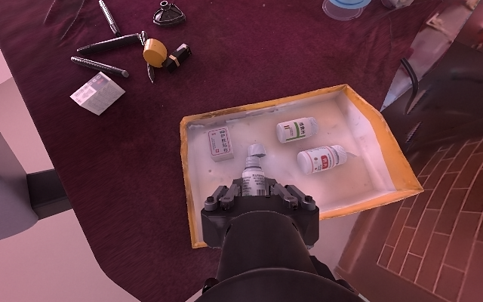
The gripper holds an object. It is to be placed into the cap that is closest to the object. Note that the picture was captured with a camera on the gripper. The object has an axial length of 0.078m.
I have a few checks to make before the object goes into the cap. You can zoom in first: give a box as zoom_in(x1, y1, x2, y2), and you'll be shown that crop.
zoom_in(210, 120, 310, 220)
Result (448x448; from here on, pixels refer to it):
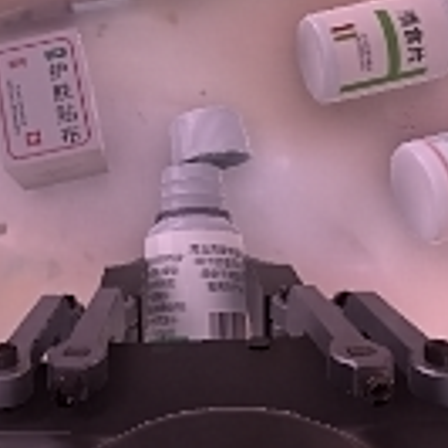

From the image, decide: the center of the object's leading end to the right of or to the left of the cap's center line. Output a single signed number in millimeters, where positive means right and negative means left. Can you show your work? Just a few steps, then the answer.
Leading end at [191, 172], cap at [212, 162]
Gap along the axis ≈ 3.1 mm
Pushed straight in, it lands at [190, 164]
Its miss has a component of 22.5 px left
Scale that way ≈ 2.78 px/mm
Offset = 22.5 / 2.78 = 8.1 mm
Answer: -8.1

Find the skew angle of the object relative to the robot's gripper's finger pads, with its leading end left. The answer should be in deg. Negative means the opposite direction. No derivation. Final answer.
0

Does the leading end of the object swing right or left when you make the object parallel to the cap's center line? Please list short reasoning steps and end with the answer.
Leading end at [191, 172]
50 mm back along its center line: [196, 317]
If it were straight, that would be at [214, 317]
The difference has a component of 17.2 px left
At about 3.01 px/mm, that's 17.2 / 3.01 = 5.7 mm
Its rear end leans asin(5.7 / 50) = 7° that way, so its leading end points right
Answer: left
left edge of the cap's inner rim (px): [177, 168]
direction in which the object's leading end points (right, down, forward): [-0.01, -0.94, 0.35]
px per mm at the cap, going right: 2.8
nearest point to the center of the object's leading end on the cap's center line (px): [214, 171]
